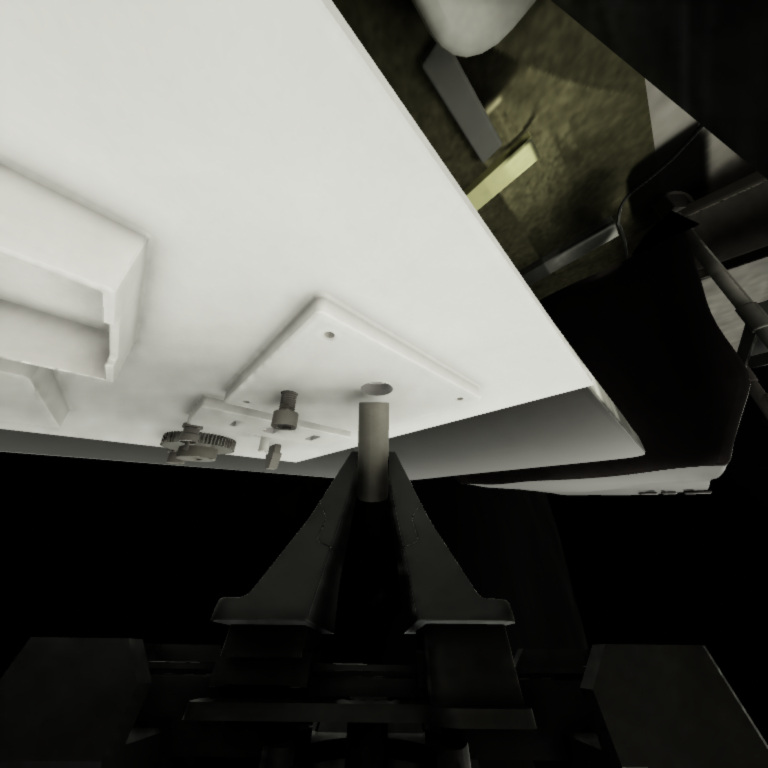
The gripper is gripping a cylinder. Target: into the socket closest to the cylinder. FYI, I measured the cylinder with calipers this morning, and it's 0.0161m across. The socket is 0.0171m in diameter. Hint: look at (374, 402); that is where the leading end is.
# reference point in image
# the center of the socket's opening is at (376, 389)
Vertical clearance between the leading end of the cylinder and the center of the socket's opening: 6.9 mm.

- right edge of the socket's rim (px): (392, 389)
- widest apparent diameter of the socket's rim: 32 px
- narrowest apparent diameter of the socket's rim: 13 px
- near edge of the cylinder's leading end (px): (374, 402)
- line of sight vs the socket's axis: 65.3 degrees
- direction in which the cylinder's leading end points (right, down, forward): [0.01, -1.00, 0.08]
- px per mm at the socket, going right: 1.8
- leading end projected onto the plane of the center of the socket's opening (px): (374, 390)

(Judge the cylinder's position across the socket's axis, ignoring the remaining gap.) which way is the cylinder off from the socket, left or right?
left

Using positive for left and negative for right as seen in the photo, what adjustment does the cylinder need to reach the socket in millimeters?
-1.3 mm

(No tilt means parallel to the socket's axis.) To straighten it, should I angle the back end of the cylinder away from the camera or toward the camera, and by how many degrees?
Toward the camera, 21.6 degrees

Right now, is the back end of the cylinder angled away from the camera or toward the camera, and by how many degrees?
Away from the camera, 21.6 degrees

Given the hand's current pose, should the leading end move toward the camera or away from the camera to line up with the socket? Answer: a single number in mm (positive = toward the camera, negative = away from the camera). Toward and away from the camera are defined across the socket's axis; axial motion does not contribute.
1.6
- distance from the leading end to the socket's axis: 2.1 mm
